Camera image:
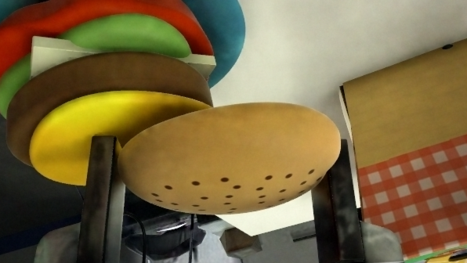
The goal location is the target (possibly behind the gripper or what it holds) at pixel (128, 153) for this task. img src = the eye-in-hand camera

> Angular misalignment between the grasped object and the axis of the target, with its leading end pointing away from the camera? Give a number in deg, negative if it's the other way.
-2

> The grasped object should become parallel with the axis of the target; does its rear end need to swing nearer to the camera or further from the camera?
nearer

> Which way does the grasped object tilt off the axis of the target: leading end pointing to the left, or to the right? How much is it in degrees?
right, 6°

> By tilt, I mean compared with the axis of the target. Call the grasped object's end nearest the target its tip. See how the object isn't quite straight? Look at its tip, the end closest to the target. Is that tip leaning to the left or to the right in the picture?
Right

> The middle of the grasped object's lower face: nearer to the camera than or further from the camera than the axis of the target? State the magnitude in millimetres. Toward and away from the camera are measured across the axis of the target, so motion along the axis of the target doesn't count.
nearer, 9.8 mm

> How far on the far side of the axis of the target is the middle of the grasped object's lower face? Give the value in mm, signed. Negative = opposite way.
-9.8

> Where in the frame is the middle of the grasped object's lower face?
(226, 140)

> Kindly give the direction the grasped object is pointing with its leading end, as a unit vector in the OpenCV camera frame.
[-0.12, -0.93, 0.35]

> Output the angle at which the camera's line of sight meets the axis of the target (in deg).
68°

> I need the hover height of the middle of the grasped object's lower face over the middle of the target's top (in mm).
5.8 mm

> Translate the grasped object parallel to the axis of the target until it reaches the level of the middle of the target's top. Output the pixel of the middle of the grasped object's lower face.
(222, 124)

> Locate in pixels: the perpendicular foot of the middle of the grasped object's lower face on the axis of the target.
(131, 169)

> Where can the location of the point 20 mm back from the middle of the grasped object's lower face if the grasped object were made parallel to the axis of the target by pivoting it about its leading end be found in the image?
(240, 200)
